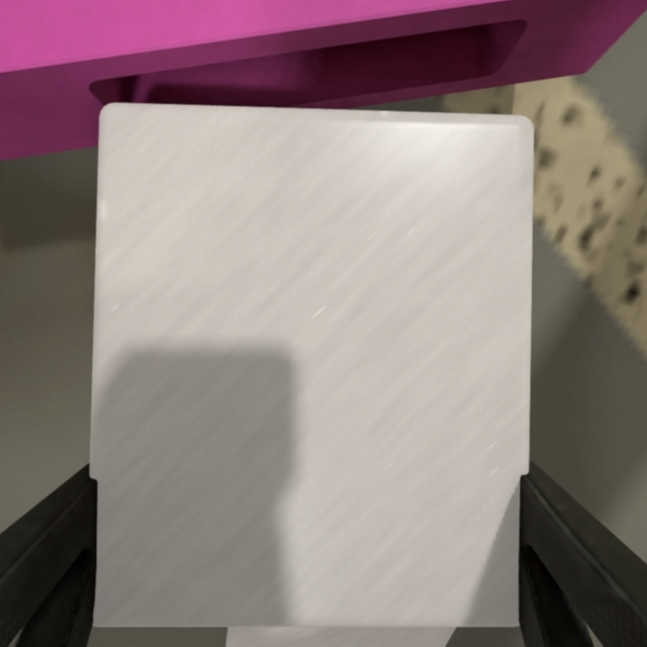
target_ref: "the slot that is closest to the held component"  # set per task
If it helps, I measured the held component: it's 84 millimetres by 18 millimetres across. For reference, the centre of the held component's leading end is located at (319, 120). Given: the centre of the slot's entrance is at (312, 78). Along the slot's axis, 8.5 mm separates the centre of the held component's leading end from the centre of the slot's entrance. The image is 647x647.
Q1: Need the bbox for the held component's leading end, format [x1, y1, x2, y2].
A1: [97, 98, 536, 137]
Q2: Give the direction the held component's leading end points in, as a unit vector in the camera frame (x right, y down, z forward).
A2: [0.02, -1.00, 0.01]
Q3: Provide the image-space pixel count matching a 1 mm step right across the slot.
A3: 4.8
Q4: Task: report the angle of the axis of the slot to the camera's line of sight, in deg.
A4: 59°
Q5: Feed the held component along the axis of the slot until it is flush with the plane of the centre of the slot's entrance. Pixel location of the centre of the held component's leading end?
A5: (313, 82)
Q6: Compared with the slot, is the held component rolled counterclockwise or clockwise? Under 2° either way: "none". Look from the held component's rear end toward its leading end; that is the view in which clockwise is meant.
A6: none
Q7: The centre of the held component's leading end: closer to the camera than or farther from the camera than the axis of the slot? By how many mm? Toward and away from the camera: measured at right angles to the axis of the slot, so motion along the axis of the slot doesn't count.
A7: farther, 1.7 mm
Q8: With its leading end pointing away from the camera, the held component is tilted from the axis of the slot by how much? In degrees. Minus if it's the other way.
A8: -8
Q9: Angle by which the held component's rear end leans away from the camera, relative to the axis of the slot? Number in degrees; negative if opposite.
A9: 8
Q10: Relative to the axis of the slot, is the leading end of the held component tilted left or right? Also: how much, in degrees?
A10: right, 11°
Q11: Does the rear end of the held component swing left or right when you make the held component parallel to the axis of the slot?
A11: right
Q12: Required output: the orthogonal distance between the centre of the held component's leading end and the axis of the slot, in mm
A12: 1.7 mm
